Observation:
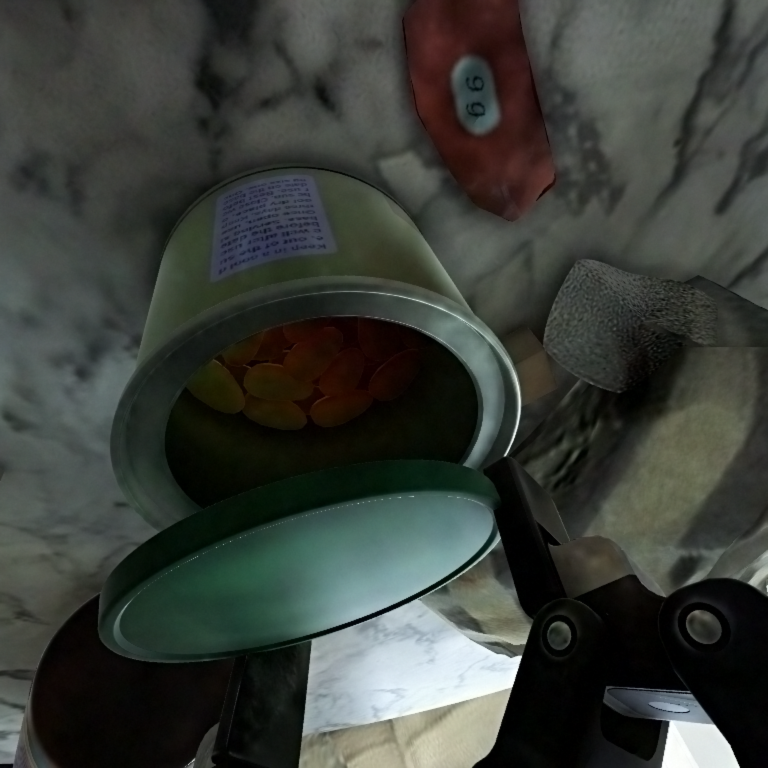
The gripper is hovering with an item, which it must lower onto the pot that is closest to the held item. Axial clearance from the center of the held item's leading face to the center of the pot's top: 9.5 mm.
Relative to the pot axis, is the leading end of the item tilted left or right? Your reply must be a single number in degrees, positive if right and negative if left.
-3.8

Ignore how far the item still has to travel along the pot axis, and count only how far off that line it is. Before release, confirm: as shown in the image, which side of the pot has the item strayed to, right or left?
Left

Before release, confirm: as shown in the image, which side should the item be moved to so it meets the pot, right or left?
Right

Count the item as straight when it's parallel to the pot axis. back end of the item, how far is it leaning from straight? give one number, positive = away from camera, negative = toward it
+9.6°

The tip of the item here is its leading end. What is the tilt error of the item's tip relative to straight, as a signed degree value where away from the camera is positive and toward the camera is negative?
-9.6°

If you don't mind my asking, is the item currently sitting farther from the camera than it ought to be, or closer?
farther

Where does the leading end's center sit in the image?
(320, 564)

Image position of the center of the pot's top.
(335, 460)

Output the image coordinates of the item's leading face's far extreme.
(330, 612)

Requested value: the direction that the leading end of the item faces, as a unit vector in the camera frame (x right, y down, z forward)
[-0.29, -0.75, 0.59]

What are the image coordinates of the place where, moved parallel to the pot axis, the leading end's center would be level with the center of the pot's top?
(315, 529)

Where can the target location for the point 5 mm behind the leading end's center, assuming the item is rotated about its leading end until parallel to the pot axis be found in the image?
(323, 584)
